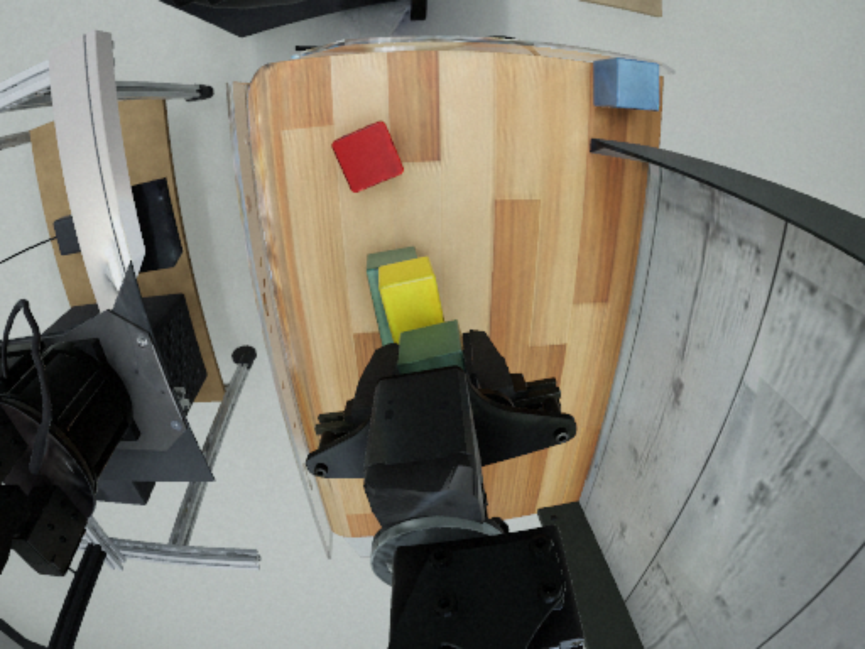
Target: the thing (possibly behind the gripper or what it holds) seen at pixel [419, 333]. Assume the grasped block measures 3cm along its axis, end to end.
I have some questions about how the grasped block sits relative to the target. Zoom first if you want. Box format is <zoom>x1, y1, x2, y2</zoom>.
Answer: <zoom>310, 200, 560, 450</zoom>
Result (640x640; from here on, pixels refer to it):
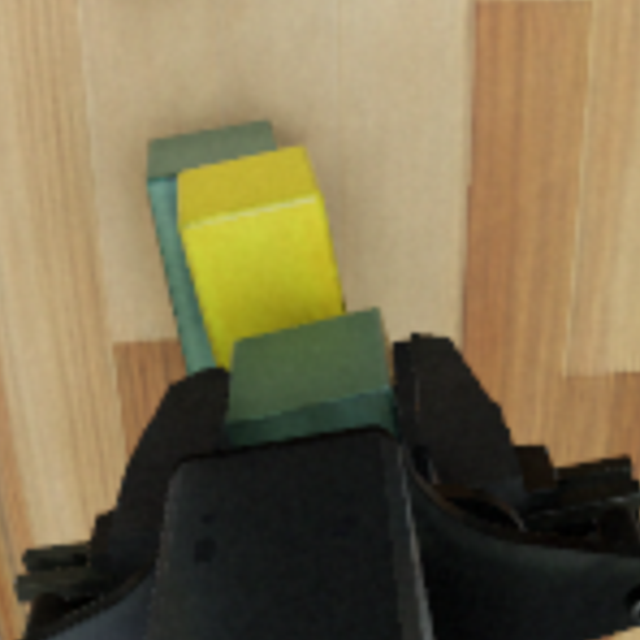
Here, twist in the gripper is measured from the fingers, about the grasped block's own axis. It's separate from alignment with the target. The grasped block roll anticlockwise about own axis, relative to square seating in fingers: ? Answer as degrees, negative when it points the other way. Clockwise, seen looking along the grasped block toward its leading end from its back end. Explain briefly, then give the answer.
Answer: Across its leading end, its midline runs from (251, 401) to (396, 368)
Square in the fingers, that would run from (250, 397) to (397, 372)
So it's rolled about 4° anticlockwise
Answer: 4
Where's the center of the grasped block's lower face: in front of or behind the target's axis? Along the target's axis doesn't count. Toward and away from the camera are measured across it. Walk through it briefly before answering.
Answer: Leading end at (323, 385), target at (281, 343)
Gap along the axis ≈ 8.1 mm
Pushed straight on, it lands at (318, 364)
Its miss has a component of 28.8 px away from the viewer
Scale that way ≈ 4.32 px/mm
Offset = 28.8 / 4.32 = 6.7 mm
Answer: behind
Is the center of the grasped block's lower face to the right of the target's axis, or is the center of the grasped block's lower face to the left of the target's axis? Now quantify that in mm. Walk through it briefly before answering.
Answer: Leading end at (323, 385), target at (281, 343)
Gap along the axis ≈ 8.1 mm
Pushed straight on, it lands at (318, 364)
Its miss has a component of 31.5 px to the right
Scale that way ≈ 5.0 px/mm
Offset = 31.5 / 5.0 = 6.3 mm
Answer: right, 6.3 mm
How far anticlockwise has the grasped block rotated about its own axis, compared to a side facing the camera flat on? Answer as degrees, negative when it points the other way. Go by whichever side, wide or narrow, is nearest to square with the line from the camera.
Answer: 13
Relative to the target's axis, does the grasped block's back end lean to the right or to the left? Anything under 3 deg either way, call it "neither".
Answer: left
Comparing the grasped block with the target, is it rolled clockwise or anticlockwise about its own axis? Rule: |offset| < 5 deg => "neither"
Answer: neither
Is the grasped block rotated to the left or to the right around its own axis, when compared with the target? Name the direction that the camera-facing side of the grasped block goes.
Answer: left
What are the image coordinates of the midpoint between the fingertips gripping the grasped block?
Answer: (322, 404)
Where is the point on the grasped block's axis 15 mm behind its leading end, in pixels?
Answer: (325, 427)
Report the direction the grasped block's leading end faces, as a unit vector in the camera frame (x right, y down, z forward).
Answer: [-0.01, -0.47, 0.88]
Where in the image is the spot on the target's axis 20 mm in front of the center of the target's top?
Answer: (291, 396)
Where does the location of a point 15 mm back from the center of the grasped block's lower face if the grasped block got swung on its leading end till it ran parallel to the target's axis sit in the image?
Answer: (334, 427)
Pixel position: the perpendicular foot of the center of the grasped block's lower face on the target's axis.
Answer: (285, 363)
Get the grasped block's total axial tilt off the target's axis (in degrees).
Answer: 6 deg
